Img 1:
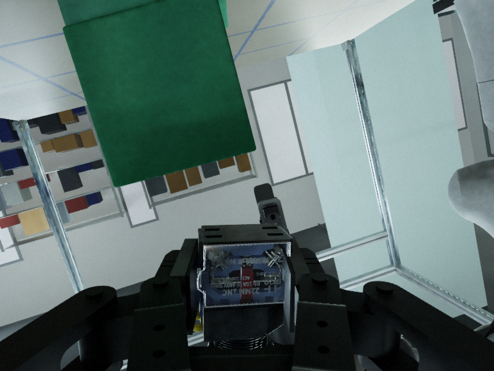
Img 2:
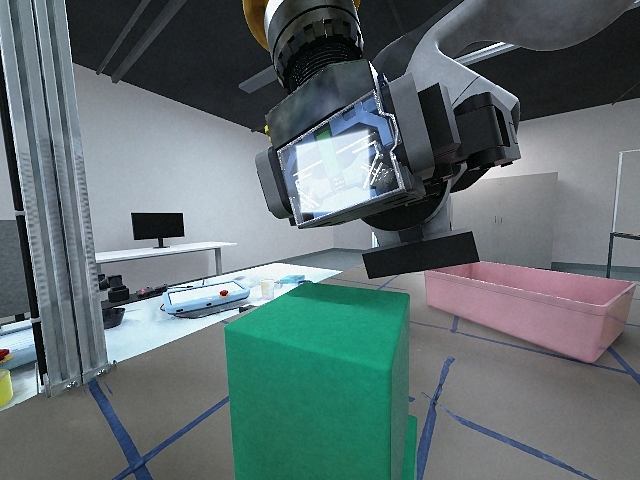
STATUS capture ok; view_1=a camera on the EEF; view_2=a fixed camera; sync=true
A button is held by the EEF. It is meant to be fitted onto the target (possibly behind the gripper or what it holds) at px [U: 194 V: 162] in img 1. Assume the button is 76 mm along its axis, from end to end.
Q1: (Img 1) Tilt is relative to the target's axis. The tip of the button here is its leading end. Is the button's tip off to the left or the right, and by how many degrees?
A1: The right, 15.3°
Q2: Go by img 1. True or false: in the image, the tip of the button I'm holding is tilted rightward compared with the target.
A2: True
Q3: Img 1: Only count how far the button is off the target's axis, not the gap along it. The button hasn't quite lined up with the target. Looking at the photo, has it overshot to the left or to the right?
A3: It has overshot to the right.
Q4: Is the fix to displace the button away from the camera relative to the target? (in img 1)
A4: Yes
